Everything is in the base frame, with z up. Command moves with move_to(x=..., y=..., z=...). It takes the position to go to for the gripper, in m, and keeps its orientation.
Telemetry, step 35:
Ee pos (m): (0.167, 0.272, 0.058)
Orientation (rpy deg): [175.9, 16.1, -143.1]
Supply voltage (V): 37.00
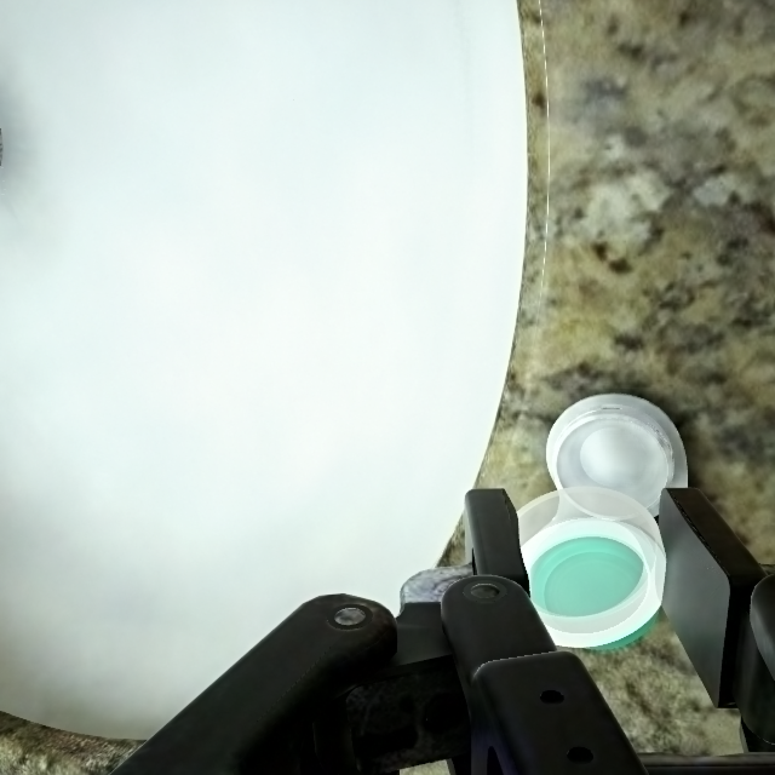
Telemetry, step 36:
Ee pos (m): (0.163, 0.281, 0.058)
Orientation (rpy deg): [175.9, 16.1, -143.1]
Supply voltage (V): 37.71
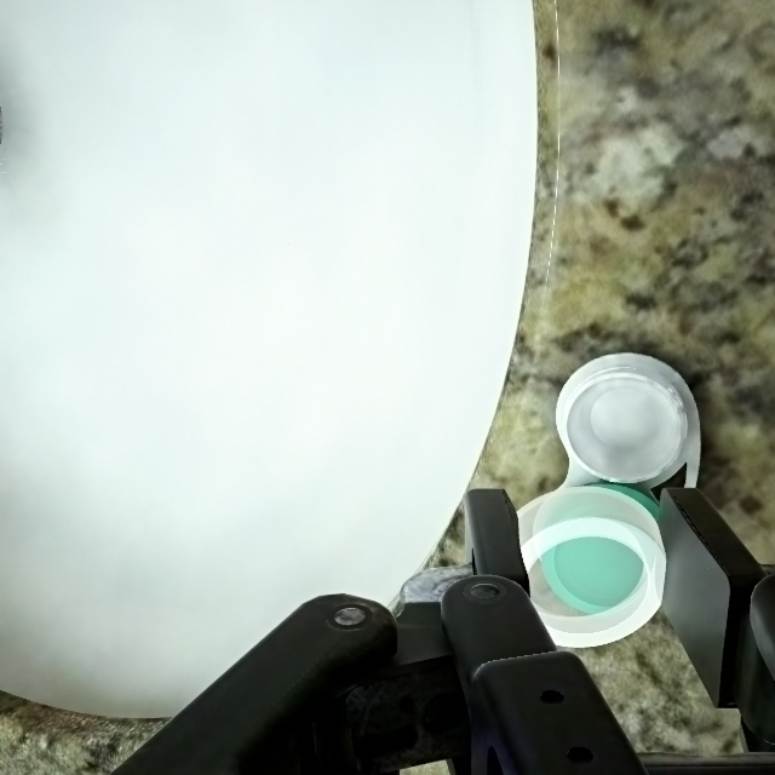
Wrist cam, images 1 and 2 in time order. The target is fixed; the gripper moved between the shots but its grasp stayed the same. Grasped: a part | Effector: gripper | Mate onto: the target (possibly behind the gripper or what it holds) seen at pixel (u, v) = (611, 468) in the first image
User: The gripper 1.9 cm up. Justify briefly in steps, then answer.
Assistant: Now at (0.163, 0.281, 0.058)
Move by (0.000, 0.000, 0.019)
x: 0.163 + 0.000 = 0.163
y: 0.281 + 0.000 = 0.281
z: 0.058 + 0.019 = 0.077
So: move_to(x=0.163, y=0.281, z=0.077)
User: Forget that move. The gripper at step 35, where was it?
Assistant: (0.167, 0.272, 0.058)
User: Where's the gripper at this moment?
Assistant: (0.163, 0.281, 0.058)
